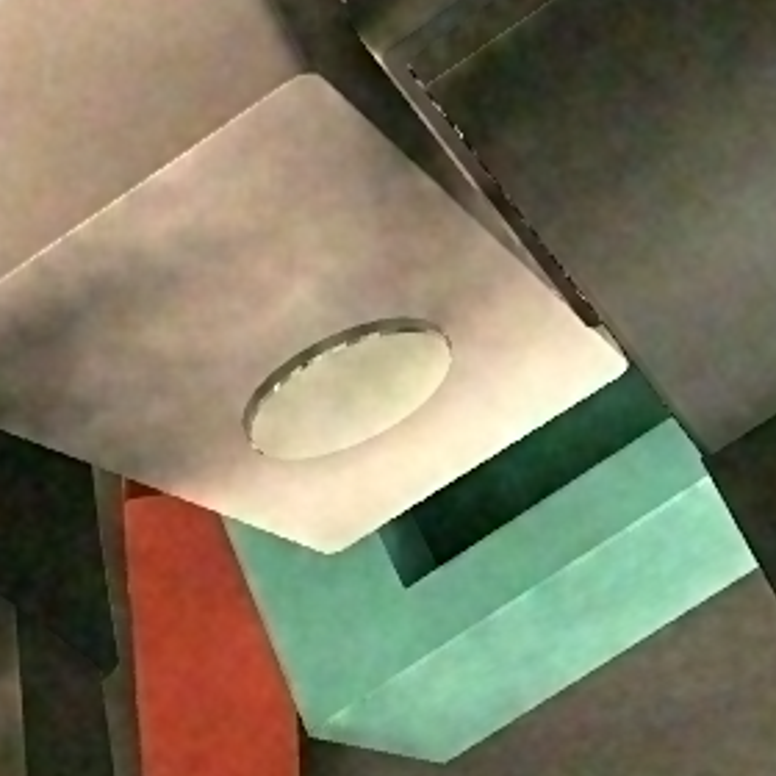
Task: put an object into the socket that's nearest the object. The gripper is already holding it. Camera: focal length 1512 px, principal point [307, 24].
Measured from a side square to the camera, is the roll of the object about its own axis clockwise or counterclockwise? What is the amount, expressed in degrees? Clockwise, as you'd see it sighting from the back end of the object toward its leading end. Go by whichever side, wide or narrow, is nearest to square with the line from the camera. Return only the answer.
27 degrees clockwise
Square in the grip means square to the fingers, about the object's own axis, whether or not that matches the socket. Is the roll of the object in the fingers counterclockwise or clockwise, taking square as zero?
clockwise
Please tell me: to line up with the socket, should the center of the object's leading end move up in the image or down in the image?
up
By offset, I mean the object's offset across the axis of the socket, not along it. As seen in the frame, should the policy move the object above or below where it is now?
Above
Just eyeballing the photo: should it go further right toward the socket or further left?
It should go further left.
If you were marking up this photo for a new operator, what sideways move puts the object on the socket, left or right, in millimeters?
Left, 1.9 mm
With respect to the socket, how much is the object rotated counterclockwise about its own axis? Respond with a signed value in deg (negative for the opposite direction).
-1
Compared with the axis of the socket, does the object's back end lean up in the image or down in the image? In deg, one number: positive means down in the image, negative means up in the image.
+1
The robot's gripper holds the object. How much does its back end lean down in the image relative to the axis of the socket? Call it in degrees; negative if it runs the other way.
+1
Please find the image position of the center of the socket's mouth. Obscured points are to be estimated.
[493, 418]
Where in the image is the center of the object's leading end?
[434, 374]
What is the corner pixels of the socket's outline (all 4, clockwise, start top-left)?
[327, 424], [578, 256], [678, 412], [404, 589]
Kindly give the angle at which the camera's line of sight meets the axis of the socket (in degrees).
25
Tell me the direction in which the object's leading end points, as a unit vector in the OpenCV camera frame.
[0.45, 0.44, 0.78]
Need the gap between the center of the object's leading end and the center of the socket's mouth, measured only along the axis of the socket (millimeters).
22.1
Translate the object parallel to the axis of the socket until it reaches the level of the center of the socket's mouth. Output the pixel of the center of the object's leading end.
[509, 428]
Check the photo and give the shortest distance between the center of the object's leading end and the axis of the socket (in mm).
2.2
